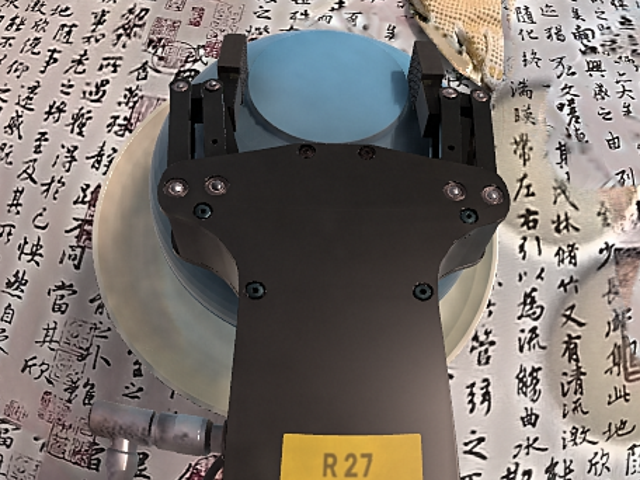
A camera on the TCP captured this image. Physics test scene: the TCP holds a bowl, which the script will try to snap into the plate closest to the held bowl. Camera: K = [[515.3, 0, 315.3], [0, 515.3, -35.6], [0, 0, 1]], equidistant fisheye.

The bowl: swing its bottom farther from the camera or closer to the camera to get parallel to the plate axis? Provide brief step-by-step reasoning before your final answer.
Bottom at x=317, y=193
50 mm back along its center line: x=323, y=124
If it were straight, that would be at x=321, y=143
The difference has a component of 20.3 px farther from the camera
At about 2.23 px/mm, that's 20.3 / 2.23 = 9.1 mm
Its upper end leans asin(9.1 / 50) = 10° that way, so its bottom points closer to the camera
Final answer: Farther

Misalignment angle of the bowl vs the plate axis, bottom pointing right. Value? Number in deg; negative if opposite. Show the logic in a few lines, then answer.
Bottom at x=317, y=193
50 mm back along its center line: x=323, y=124
If it were straight, that would be at x=321, y=143
The difference has a component of 2.8 px right
At about 2.6 px/mm, that's 2.8 / 2.6 = 1.1 mm
Its upper end leans asin(1.1 / 50) = 1° that way, so its bottom points left
Final answer: -1

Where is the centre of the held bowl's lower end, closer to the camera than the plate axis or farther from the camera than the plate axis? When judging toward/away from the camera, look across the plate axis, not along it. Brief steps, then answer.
Bottom at x=317, y=193, plate at x=293, y=221
Gap along the axis ≈ 17.1 mm
Pushed straight in, it lands at x=316, y=206
Its miss has a component of 16.2 px farther from the camera
Scale that way ≈ 1.87 px/mm
Offset = 16.2 / 1.87 = 8.7 mm
Final answer: Farther
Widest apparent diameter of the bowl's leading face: 323 px
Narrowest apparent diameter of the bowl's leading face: 266 px
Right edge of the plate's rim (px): x=490, y=216
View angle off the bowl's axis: 33 deg
